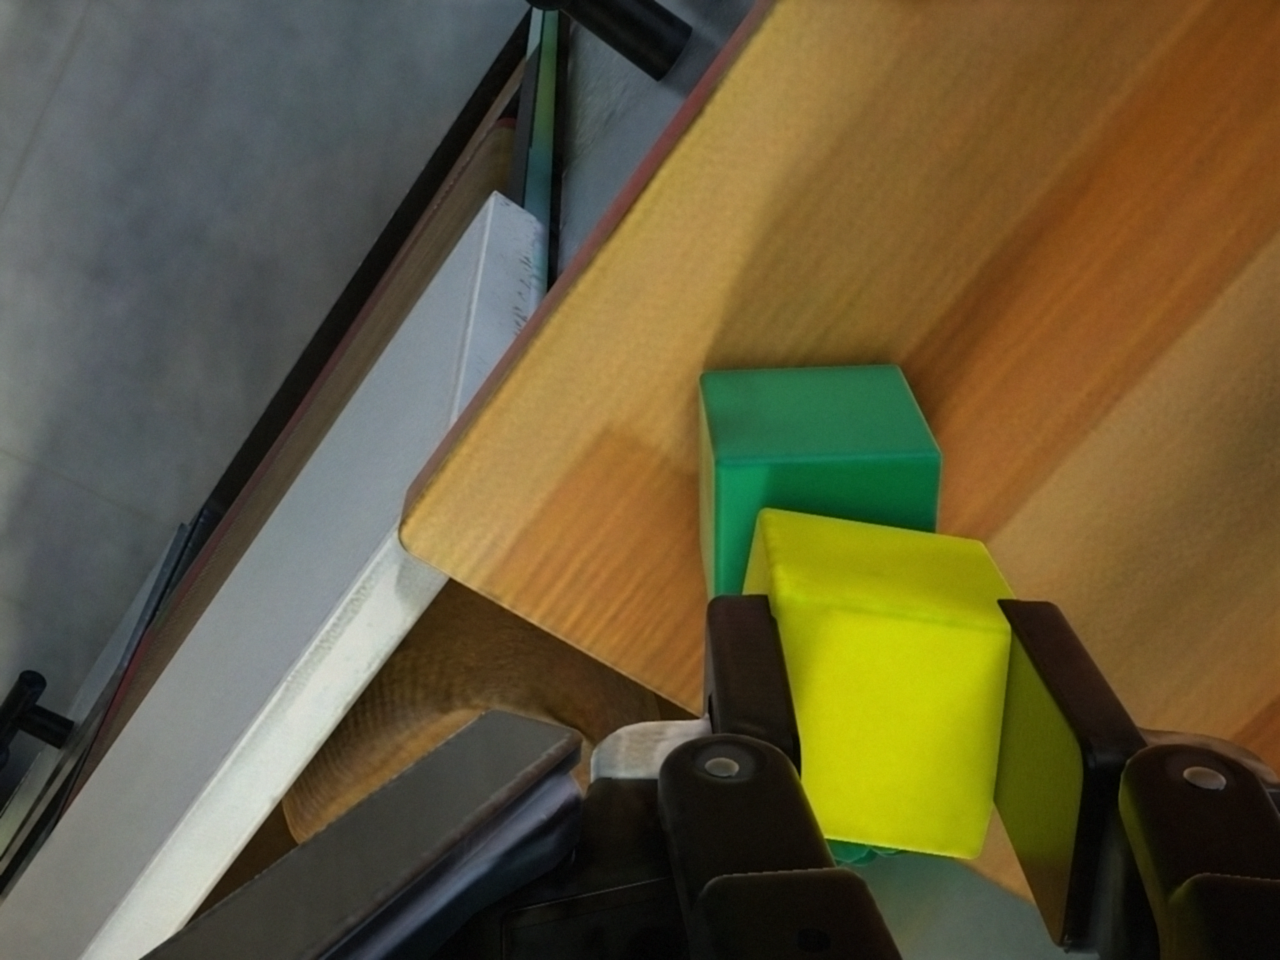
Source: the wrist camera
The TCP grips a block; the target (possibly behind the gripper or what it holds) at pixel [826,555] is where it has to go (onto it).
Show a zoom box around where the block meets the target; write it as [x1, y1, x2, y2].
[570, 310, 1090, 830]
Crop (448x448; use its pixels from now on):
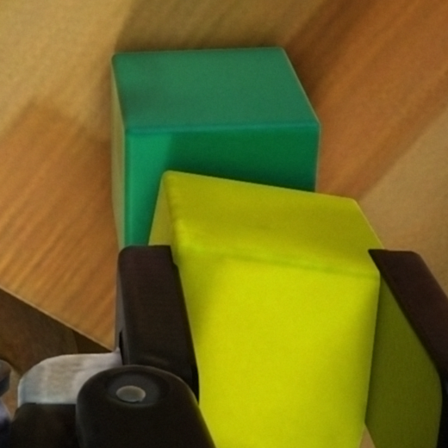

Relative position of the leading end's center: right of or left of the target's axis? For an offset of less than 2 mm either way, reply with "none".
none

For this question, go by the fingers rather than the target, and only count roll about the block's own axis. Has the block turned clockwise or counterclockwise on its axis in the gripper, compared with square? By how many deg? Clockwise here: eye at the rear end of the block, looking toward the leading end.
8° clockwise

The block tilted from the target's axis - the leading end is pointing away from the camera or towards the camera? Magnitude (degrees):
10° away

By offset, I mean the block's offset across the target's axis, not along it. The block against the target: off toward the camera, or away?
away

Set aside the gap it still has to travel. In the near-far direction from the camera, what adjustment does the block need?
Move it nearer the camera.

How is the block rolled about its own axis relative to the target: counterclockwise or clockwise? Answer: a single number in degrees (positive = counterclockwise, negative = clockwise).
-11
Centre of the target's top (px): (220, 211)
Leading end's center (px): (240, 272)
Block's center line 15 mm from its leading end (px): (253, 315)
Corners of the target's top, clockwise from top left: (126, 131), (322, 123), (308, 286), (125, 294)
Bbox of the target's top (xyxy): [125, 123, 322, 294]
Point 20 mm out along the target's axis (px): (242, 285)
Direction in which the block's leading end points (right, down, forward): [0.01, -0.31, 0.95]
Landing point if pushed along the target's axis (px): (233, 250)
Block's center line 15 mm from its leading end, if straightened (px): (257, 331)
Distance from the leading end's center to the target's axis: 7 mm
